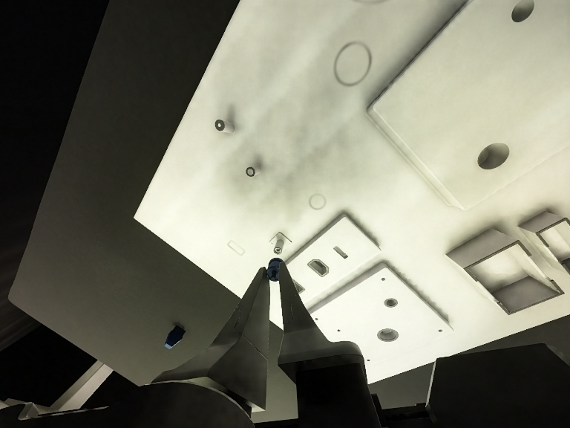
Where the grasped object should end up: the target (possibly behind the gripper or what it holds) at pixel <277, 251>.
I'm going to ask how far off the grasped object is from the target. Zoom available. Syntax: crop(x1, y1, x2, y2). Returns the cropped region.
crop(230, 220, 330, 320)
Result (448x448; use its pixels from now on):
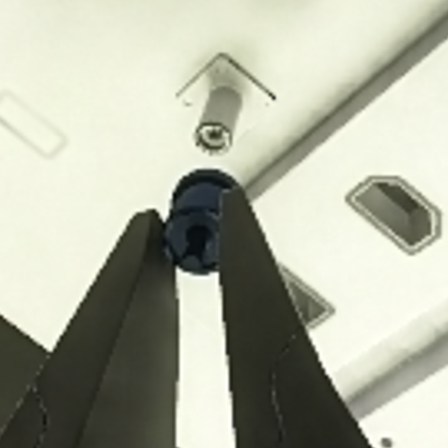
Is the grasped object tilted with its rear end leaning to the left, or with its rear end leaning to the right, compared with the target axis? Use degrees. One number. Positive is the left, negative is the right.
0
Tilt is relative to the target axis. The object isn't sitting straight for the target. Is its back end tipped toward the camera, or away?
Toward
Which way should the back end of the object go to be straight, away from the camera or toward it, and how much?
Away from the camera, 12 degrees.
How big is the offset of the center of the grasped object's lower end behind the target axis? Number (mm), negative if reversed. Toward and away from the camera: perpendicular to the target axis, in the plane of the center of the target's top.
+1.6
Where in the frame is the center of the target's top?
(212, 139)
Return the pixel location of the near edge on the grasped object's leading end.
(219, 168)
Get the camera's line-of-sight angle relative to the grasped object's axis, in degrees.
28 deg
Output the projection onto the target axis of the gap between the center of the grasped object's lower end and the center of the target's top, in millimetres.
17.1 mm
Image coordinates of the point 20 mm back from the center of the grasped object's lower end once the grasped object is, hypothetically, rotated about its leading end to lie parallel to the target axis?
(186, 278)
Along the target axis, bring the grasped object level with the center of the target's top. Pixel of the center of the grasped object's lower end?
(224, 150)
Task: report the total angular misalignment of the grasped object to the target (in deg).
12 deg
